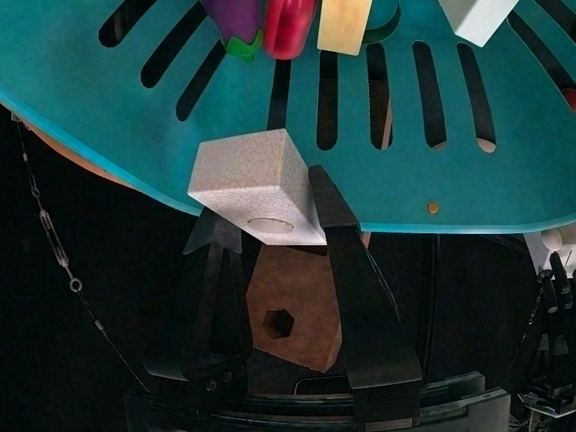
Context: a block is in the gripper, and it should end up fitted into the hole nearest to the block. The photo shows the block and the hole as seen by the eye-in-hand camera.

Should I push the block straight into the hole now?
No. Twist the block 12° clockwise, as seen from its back end. Shift the block 3.2 mm to the left and 3.0 mm toward the top of the picture. Then slide it straight in.
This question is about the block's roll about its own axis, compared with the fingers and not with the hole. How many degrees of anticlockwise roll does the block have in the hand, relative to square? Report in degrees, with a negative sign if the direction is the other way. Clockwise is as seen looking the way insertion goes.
-9
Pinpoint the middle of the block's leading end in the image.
(297, 226)
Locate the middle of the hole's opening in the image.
(304, 233)
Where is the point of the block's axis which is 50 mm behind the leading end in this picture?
(257, 185)
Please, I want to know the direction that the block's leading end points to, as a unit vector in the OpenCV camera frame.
[0.33, 0.33, 0.88]
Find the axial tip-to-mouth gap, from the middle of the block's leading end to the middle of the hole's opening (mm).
23.8 mm
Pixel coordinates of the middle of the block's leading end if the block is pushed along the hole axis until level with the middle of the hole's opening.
(309, 237)
